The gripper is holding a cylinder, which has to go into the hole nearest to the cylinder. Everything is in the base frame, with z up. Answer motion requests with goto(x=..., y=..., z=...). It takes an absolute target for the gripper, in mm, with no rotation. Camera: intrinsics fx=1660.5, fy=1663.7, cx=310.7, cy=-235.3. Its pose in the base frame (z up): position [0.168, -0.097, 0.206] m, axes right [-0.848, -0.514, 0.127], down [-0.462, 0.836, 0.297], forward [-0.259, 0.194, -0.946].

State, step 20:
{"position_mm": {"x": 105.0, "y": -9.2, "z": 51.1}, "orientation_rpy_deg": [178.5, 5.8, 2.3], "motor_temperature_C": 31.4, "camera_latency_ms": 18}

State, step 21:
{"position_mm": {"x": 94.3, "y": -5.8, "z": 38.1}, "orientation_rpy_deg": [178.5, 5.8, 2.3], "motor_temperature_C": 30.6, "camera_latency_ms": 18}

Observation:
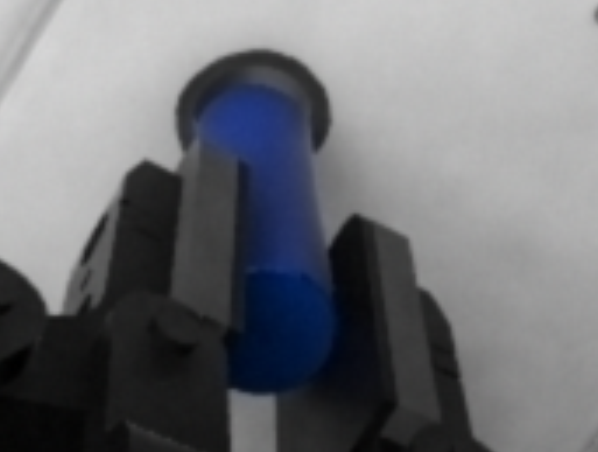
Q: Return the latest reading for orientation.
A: [178.5, 5.8, 2.3]
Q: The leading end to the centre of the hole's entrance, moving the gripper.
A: goto(x=94.2, y=-6.4, z=34.1)
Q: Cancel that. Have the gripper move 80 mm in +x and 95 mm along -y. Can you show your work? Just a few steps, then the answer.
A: Now at {"x": 94.3, "y": -5.8, "z": 38.1}
Move by {"x": 80.0, "y": -95.0, "z": 0.0}
x: 94.3 + 80.0 = 174.3
y: -5.8 - 95.0 = -100.8
z: 38.1 + 0.0 = 38.1
So: goto(x=174.3, y=-100.8, z=38.1)
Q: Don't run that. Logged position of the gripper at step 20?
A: {"x": 105.0, "y": -9.2, "z": 51.1}
